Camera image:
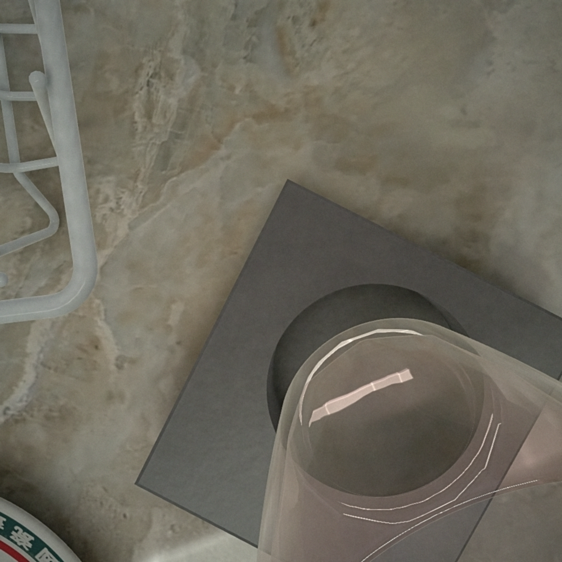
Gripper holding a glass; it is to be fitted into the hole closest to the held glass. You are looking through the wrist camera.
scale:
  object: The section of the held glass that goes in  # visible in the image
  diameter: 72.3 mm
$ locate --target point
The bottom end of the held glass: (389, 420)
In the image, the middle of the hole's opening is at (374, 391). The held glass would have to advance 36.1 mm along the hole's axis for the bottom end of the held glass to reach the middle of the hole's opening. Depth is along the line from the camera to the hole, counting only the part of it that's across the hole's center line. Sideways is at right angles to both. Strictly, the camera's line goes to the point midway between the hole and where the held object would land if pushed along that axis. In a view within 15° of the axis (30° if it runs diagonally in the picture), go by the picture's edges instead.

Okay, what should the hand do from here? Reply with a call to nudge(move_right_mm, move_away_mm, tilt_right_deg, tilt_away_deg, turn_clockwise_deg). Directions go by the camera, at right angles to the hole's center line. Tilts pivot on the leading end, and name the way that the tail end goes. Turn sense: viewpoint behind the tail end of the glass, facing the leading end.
nudge(-0.9, 0.6, -3, -13, 0)
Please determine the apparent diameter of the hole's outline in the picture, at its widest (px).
218
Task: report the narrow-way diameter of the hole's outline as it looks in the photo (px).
212
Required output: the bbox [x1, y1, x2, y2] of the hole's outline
[266, 283, 484, 496]
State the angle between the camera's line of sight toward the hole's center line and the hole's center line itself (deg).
15
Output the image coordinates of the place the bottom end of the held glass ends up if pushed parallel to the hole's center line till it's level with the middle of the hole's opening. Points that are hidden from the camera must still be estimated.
(375, 389)
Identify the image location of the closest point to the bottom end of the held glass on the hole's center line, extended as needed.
(386, 423)
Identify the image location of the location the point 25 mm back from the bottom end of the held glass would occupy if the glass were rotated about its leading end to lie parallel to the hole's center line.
(402, 451)
